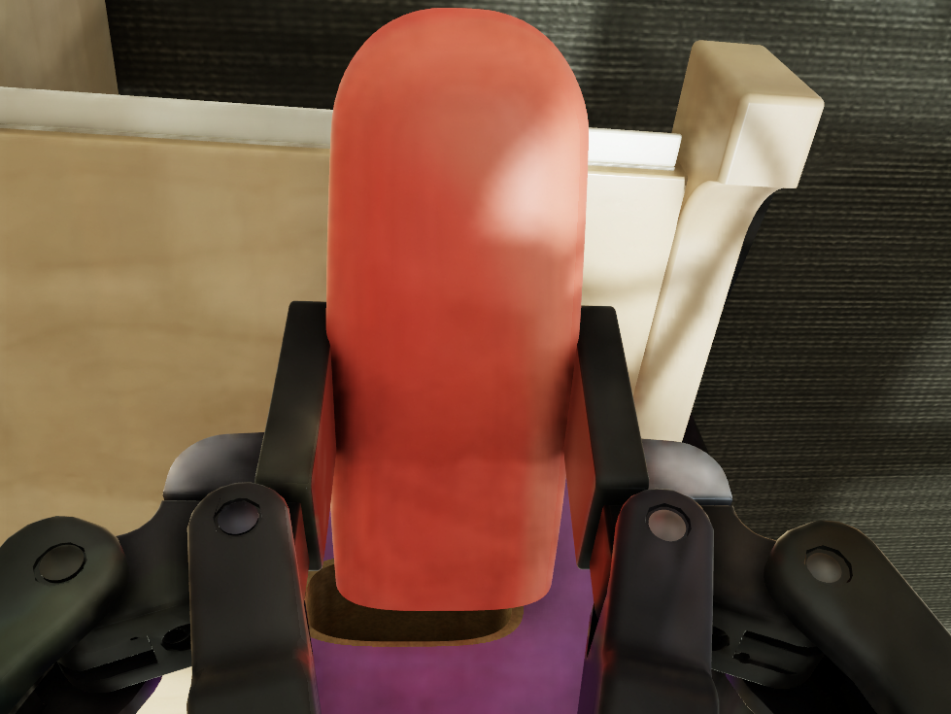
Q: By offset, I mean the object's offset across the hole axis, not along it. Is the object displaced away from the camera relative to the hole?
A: No
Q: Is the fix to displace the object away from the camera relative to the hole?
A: Yes
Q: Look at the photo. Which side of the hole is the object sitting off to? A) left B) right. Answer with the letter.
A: B
